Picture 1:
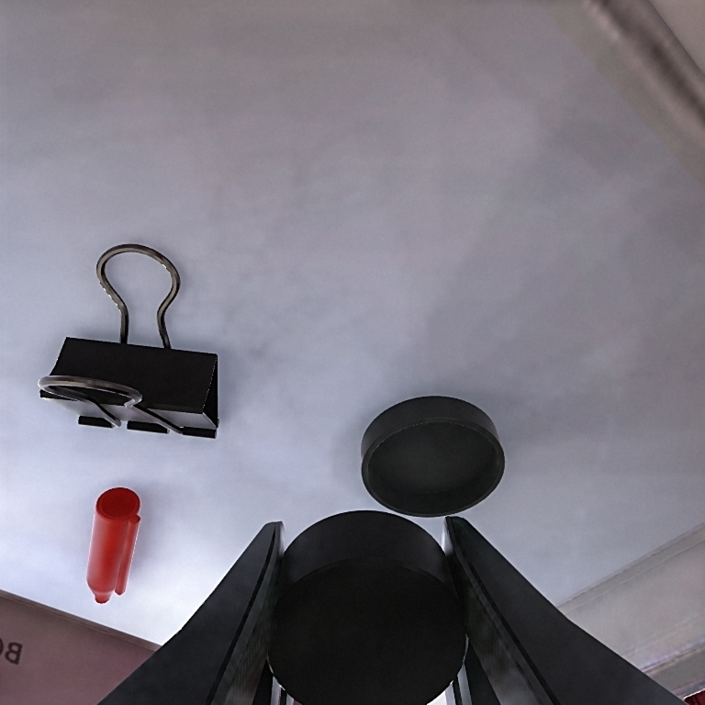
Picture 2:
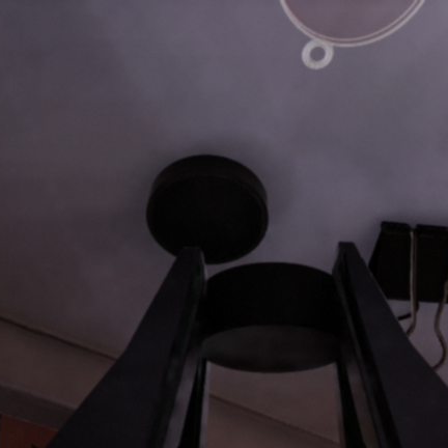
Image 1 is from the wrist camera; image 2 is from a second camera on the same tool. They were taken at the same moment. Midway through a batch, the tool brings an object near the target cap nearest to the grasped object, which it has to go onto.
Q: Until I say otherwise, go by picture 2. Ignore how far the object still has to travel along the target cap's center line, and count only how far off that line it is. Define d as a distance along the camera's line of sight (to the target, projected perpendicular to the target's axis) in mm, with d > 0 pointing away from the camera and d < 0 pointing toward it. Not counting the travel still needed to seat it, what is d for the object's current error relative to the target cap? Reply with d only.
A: -1.5
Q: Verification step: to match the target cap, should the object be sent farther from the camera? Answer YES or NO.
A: YES
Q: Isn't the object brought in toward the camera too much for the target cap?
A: Yes
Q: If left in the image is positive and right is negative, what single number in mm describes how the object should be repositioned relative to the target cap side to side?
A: +15.5 mm
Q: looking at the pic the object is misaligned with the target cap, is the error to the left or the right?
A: to the right
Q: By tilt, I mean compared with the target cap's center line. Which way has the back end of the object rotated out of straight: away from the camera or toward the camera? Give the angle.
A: Away from the camera, 18.2°
